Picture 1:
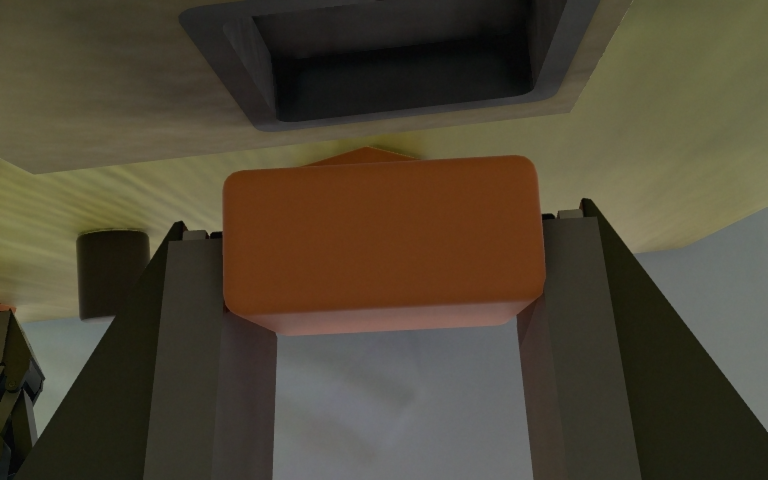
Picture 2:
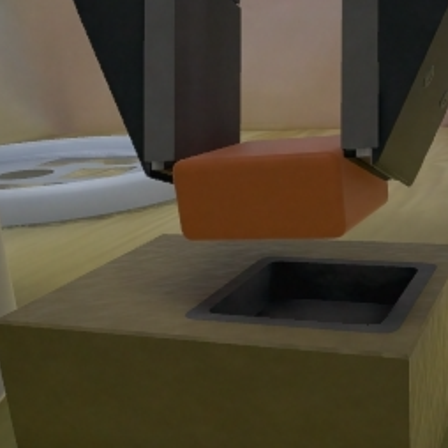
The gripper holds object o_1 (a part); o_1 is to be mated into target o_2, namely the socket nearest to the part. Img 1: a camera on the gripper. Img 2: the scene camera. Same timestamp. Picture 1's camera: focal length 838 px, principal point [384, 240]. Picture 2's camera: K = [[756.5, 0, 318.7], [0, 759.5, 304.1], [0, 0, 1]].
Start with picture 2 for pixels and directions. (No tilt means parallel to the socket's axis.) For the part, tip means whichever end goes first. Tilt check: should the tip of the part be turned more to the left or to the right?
left

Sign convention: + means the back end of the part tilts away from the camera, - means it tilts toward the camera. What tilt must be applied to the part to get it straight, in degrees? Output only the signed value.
-2.7

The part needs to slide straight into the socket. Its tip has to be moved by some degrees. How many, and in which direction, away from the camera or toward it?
2.7 degrees, away from the camera.

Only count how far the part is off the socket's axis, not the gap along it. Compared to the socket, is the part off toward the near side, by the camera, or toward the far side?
Toward the near side, 1.9 mm.

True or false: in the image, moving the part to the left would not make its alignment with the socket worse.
False

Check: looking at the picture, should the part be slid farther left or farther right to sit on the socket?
Farther right
